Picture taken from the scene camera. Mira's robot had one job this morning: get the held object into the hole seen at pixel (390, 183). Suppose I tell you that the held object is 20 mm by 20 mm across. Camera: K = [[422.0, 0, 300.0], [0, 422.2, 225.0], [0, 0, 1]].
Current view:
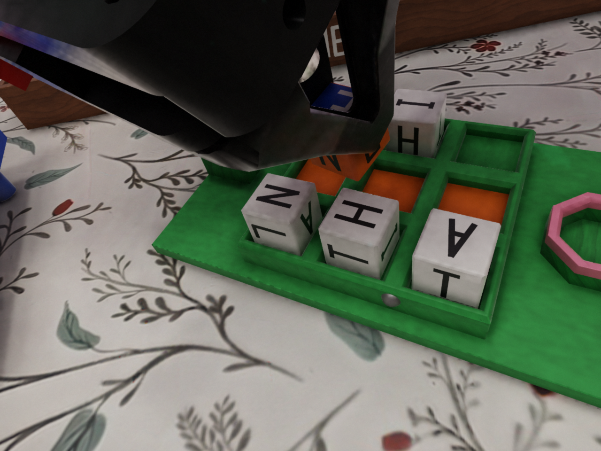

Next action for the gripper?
Swing the held object's rear end 7° right and 7° to the far side, pivoting on its leading end. Twist it 13° counterclockwise, as seen from its rear end. Shift the held object 13 mm right and 5 mm to the far side. Then push it straight in.

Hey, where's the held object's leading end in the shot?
(350, 152)

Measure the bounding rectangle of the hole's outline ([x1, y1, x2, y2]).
[350, 158, 430, 212]

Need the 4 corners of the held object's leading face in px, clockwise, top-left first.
(343, 124), (392, 139), (359, 184), (310, 164)

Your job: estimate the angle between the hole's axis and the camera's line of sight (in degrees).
45

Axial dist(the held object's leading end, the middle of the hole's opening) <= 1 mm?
no

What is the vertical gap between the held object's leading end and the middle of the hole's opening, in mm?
21

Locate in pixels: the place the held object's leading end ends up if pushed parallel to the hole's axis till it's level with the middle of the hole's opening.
(356, 196)

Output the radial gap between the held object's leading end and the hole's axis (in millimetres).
14
